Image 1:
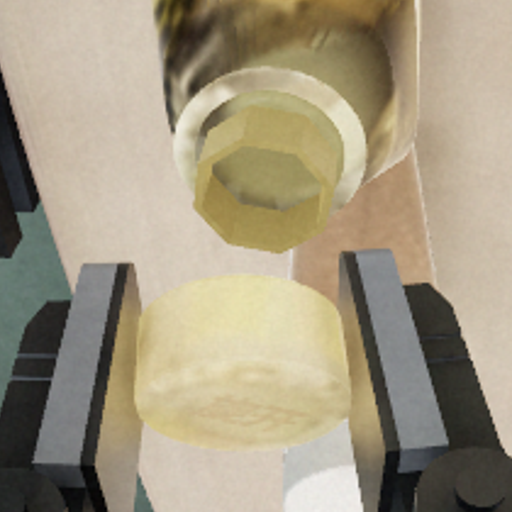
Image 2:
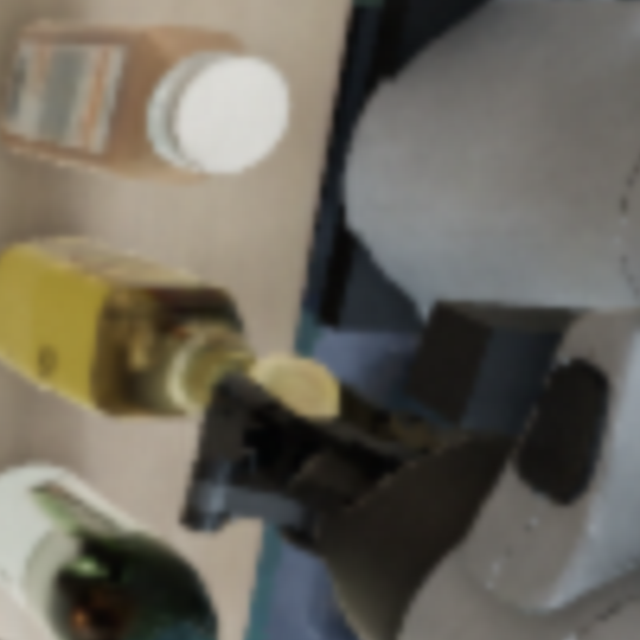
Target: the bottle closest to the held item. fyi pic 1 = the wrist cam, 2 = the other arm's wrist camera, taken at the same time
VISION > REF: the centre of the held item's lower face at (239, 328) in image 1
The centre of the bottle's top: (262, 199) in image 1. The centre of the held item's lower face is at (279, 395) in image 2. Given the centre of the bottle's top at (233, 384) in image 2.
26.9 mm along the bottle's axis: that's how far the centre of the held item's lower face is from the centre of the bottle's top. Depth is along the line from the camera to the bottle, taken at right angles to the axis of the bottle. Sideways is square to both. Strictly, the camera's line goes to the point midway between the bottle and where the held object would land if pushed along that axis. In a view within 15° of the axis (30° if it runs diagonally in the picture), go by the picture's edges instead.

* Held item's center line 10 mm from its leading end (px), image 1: (240, 388)
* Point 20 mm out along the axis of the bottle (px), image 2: (265, 398)
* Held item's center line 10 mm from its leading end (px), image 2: (293, 396)
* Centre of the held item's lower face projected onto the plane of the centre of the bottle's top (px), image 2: (235, 375)
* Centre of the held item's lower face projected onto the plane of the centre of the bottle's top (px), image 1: (262, 214)

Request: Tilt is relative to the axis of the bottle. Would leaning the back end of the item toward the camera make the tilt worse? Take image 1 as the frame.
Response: No

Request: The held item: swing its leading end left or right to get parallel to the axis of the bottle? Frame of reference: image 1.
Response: Right

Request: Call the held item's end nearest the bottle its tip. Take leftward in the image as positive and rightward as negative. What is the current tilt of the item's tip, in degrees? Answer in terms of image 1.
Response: 10°

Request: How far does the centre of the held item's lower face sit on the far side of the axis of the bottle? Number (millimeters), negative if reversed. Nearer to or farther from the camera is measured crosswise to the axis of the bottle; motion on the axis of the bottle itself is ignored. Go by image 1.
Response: 3.2

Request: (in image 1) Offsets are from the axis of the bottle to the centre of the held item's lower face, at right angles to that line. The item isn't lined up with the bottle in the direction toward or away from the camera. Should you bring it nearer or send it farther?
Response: Nearer

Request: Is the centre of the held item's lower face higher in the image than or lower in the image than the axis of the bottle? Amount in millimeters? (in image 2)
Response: 3.1 mm higher

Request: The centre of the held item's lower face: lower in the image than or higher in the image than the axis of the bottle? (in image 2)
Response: Higher
